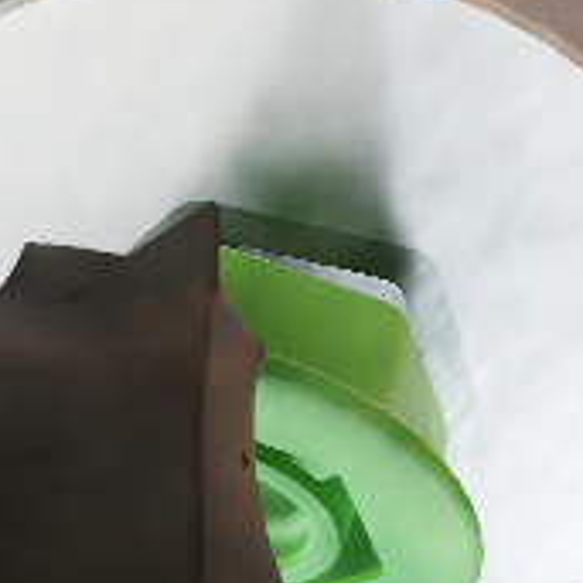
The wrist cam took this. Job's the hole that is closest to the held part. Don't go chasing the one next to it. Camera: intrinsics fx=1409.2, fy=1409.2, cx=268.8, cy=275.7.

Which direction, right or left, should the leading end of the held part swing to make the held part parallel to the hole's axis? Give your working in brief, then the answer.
Leading end at [266, 372]
10 mm back along its center line: [227, 489]
If it were straight, that would be at [254, 468]
The difference has a component of 24.3 px left
At about 15.2 px/mm, that's 24.3 / 15.2 = 1.6 mm
Its rear end leans asin(1.6 / 10) = 9° that way, so its leading end points right
Answer: Left
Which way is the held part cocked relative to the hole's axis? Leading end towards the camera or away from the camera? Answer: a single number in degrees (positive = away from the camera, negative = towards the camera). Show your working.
If it were straight, the held part would be seen about 39° from end-on
It's seen about 54° from end-on
Its rear end leans 54 - 39 = 15° away from the camera, so its leading end points towards the camera
Answer: -15
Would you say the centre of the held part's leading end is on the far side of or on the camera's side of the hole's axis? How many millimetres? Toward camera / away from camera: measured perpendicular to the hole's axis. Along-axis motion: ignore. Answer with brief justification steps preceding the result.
Leading end at [266, 372], hole at [264, 389]
Gap along the axis ≈ 5.9 mm
Pushed straight in, it lands at [273, 323]
Its miss has a component of 66.8 px towards the camera
Scale that way ≈ 10.39 px/mm
Offset = 66.8 / 10.39 = 6.4 mm
Answer: 6.4 mm to the camera's side
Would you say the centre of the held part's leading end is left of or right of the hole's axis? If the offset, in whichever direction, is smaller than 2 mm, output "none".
none
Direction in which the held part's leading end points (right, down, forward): [0.26, -0.73, 0.63]
